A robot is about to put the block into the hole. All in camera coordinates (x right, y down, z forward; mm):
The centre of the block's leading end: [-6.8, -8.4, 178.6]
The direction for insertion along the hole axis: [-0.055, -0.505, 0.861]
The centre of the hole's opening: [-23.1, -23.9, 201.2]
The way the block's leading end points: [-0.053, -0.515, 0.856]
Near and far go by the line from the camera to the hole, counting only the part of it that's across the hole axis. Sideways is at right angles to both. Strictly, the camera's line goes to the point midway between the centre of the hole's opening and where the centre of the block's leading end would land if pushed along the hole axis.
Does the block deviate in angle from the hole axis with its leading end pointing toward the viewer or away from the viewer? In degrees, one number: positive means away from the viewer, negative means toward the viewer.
-1

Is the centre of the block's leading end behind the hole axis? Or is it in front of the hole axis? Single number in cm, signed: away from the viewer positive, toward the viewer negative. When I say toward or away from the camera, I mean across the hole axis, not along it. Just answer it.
0.09

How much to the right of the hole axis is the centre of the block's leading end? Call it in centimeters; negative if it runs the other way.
1.49
